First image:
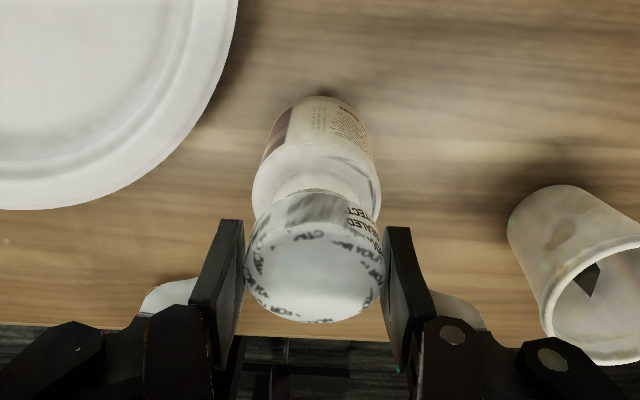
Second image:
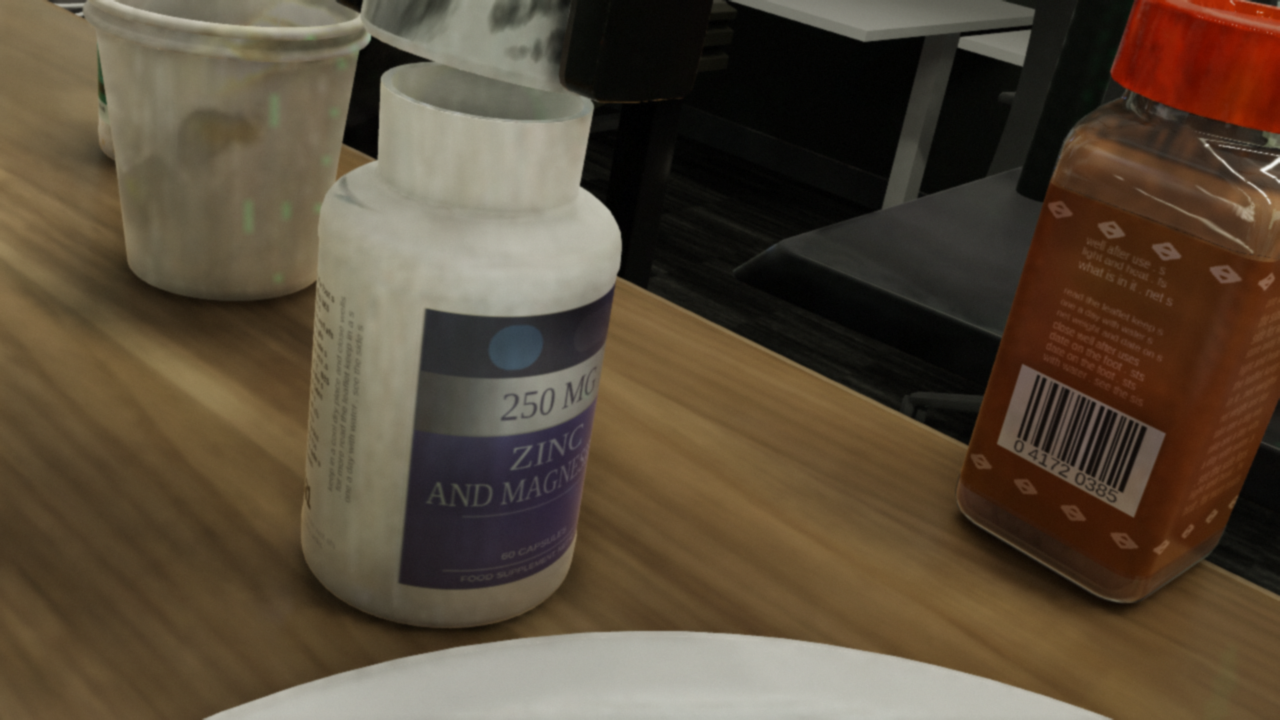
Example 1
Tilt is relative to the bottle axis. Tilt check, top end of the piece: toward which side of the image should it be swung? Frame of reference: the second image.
Left

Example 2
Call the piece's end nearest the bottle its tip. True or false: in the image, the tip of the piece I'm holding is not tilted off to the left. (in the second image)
False

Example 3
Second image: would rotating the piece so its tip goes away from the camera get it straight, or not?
yes

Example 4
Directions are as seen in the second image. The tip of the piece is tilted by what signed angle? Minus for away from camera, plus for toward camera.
+7°

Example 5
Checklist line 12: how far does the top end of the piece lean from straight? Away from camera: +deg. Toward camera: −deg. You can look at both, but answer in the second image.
7°
